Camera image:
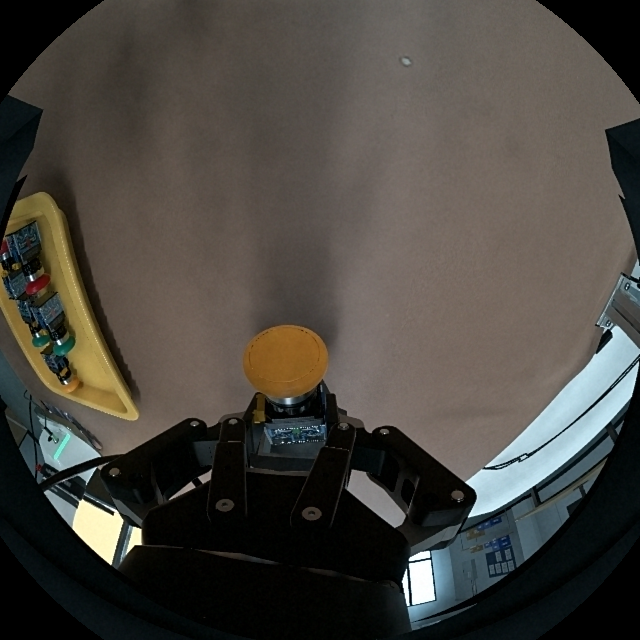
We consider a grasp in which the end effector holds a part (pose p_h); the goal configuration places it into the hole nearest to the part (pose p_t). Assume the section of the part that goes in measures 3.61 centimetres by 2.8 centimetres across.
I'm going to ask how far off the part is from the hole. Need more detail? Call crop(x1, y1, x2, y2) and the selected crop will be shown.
crop(230, 280, 450, 500)
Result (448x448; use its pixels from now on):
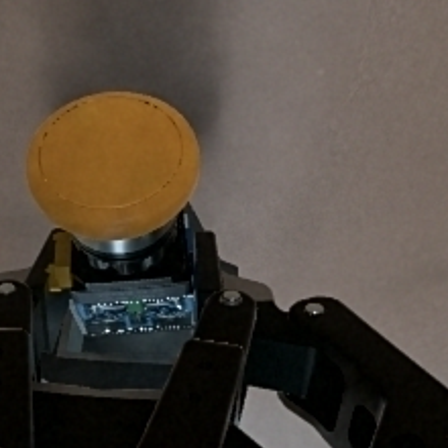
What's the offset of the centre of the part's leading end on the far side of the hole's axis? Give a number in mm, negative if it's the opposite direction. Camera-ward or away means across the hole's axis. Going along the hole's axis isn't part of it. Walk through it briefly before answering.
Leading end at (137, 295), hole at (131, 313)
Gap along the axis ≈ 10.8 mm
Pushed straight in, it lands at (140, 311)
Its miss has a component of 1.3 px further from the camera
Scale that way ≈ 2.43 px/mm
Offset = 1.3 / 2.43 = 0.5 mm
Final answer: 0.5
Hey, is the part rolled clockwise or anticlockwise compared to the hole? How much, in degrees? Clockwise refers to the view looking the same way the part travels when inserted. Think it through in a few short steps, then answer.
Across its leading end, its midline runs from (83, 298) to (192, 290)
Matched to the hole, that would run from (84, 292) to (192, 296)
So it's rolled about 8° anticlockwise
Final answer: anticlockwise, 8°
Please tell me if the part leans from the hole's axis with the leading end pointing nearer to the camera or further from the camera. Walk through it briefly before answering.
Leading end at (137, 295)
50 mm back along its center line: (122, 215)
If it were straight, that would be at (123, 193)
The difference has a component of 20.5 px nearer to the camera
At about 2.85 px/mm, that's 20.5 / 2.85 = 7.2 mm
Its tail end leans asin(7.2 / 50) = 8° that way, so its leading end points further from the camera
Final answer: further
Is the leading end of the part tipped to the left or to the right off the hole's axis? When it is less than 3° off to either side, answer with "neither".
neither
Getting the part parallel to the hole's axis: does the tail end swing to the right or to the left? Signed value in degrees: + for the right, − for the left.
1
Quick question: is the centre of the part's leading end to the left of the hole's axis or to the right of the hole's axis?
right
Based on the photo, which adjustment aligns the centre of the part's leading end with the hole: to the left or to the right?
left
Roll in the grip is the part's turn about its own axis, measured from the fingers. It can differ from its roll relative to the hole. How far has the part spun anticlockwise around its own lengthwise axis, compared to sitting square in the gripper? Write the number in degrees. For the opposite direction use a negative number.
7
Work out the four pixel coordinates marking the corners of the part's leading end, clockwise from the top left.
(83, 262), (187, 253), (197, 328), (84, 337)
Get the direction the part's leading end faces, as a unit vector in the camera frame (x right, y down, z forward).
[0.01, 0.72, 0.69]
